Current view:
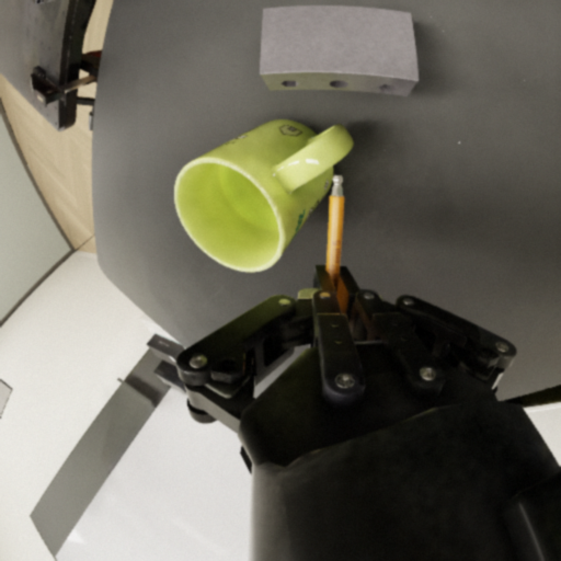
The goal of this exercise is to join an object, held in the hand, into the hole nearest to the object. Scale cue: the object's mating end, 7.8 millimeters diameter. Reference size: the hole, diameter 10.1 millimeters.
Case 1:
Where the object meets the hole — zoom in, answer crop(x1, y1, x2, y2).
crop(270, 70, 450, 250)
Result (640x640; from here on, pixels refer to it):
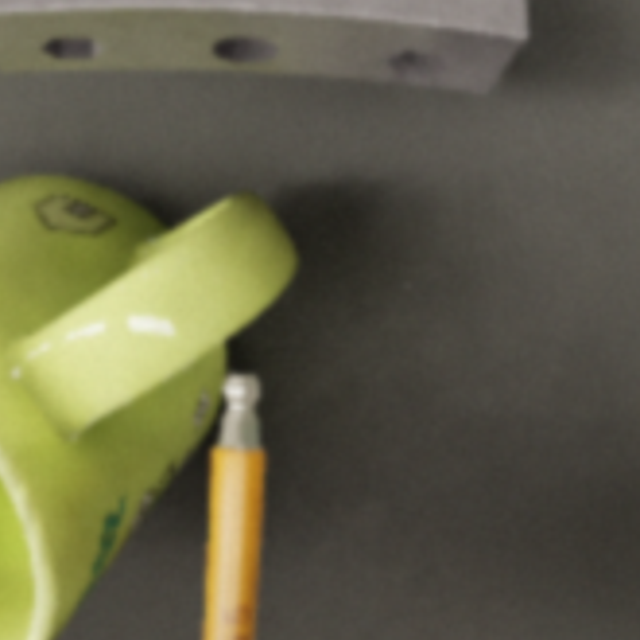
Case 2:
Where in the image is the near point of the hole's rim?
(245, 37)
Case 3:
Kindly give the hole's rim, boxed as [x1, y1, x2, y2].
[211, 37, 279, 62]
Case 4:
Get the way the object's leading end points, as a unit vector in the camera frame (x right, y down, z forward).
[0.00, -0.93, -0.37]
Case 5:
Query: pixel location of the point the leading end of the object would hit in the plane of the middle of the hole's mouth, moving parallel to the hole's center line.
(245, 54)
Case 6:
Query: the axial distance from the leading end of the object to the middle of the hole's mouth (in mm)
51 mm
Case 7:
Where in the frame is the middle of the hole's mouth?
(245, 50)
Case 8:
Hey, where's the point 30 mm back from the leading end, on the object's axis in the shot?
(234, 573)
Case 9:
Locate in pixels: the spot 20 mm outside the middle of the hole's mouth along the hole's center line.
(246, 170)
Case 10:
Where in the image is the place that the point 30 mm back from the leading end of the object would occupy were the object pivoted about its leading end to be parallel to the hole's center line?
(233, 576)
